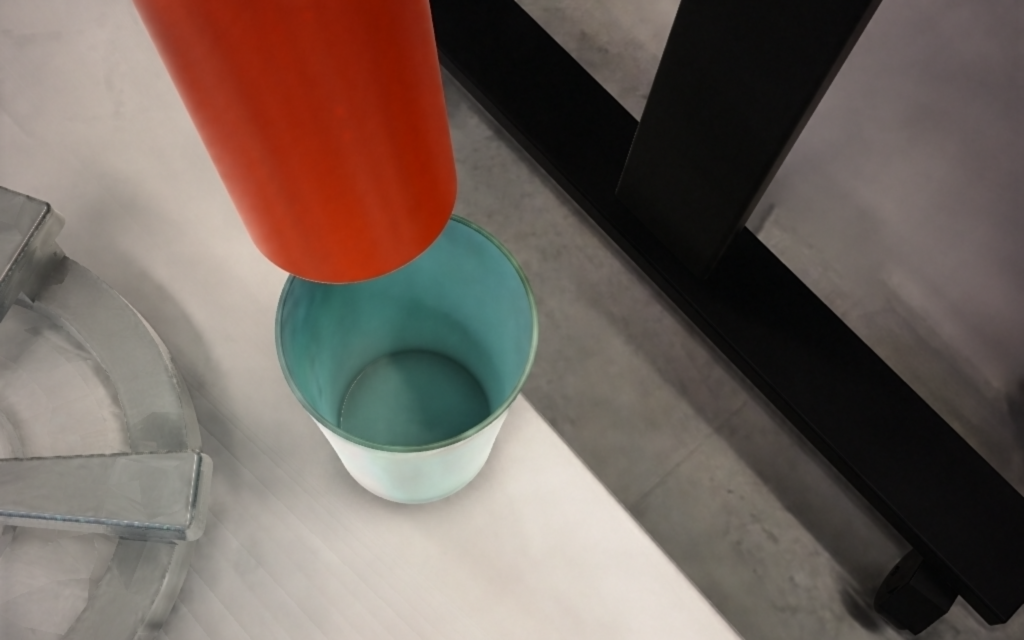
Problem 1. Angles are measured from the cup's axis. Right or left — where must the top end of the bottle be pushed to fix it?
It must be pushed to the right.
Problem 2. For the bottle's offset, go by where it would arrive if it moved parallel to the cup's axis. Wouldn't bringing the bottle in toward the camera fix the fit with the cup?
Yes
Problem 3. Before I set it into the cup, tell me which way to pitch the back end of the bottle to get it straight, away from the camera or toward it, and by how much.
Toward the camera by 9°
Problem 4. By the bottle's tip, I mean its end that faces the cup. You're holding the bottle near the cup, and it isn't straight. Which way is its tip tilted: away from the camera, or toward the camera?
toward
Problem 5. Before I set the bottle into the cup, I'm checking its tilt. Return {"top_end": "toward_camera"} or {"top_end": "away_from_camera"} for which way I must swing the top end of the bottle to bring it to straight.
{"top_end": "toward_camera"}
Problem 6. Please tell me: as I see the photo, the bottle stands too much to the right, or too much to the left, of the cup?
Too much to the left
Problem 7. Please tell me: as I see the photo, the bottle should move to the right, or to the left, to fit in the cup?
To the right
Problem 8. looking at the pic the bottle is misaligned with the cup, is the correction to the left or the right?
to the right
